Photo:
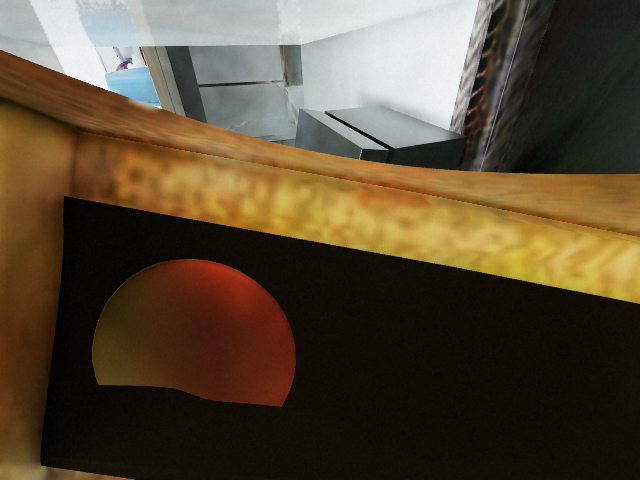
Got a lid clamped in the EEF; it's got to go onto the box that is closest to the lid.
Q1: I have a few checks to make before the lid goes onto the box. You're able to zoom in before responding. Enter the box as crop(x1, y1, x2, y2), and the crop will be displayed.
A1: crop(220, 50, 510, 340)
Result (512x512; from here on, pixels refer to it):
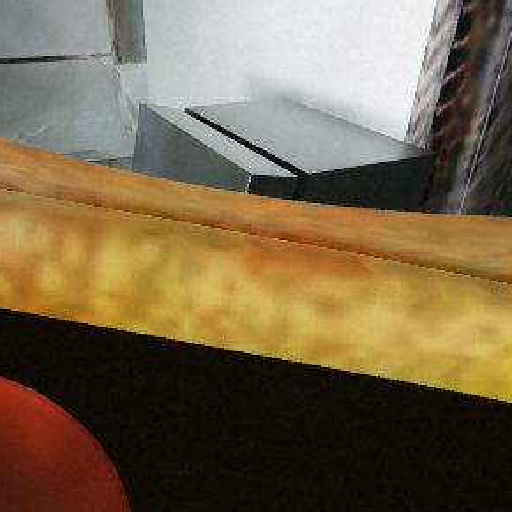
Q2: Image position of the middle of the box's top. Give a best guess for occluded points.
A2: (226, 244)
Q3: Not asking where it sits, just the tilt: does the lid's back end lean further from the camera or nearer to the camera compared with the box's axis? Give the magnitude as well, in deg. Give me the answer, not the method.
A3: 6° nearer
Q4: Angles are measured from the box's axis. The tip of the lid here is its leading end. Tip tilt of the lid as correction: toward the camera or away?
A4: As correction, the tip should be tilted 6° toward the camera.
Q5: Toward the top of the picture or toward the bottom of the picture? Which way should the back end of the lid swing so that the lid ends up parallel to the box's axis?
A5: Down
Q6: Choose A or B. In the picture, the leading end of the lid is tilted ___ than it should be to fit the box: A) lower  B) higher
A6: A
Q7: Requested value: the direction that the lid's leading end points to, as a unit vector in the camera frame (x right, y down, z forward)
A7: [0.89, -0.11, 0.44]
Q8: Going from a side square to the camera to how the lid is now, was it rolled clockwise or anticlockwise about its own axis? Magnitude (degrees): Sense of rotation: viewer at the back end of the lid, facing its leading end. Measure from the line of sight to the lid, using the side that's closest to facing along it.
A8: 27° clockwise
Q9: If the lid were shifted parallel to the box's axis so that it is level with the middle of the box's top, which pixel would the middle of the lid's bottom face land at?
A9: (224, 242)
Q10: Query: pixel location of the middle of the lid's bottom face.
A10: (199, 248)
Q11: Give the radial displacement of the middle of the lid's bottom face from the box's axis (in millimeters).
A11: 1.5
